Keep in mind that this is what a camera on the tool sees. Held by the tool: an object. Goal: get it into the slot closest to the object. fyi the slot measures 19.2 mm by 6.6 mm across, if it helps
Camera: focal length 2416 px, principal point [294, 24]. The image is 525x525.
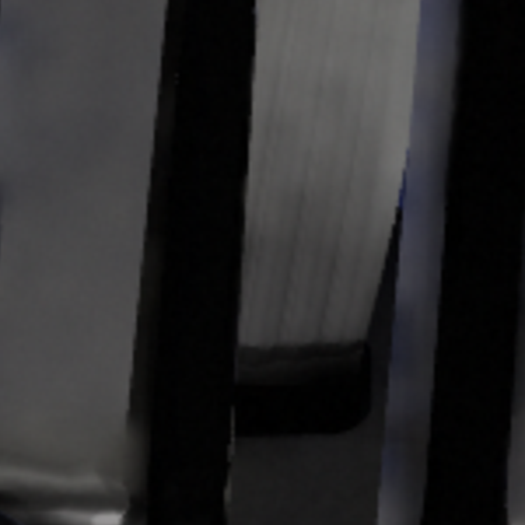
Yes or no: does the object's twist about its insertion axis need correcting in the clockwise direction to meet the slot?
Yes
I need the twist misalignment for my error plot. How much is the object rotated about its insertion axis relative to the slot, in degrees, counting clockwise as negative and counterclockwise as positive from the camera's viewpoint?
7°
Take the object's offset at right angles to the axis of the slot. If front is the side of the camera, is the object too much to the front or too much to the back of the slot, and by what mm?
Too much to the back, 1.8 mm.
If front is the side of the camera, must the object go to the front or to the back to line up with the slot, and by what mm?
To the front, 1.8 mm.
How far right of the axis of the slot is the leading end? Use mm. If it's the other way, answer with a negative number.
+1.8
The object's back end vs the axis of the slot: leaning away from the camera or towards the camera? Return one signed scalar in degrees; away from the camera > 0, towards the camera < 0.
+1
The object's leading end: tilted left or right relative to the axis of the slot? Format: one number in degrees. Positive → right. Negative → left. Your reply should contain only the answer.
-1
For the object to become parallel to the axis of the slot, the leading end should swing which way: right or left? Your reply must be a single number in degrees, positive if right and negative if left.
+1
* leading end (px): [256, 358]
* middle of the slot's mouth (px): [227, 387]
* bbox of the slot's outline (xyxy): [82, 338, 372, 436]
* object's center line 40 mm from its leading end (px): [293, 113]
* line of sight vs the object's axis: 18°
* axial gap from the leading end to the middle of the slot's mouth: 1.2 mm
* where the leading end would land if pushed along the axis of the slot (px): [255, 363]
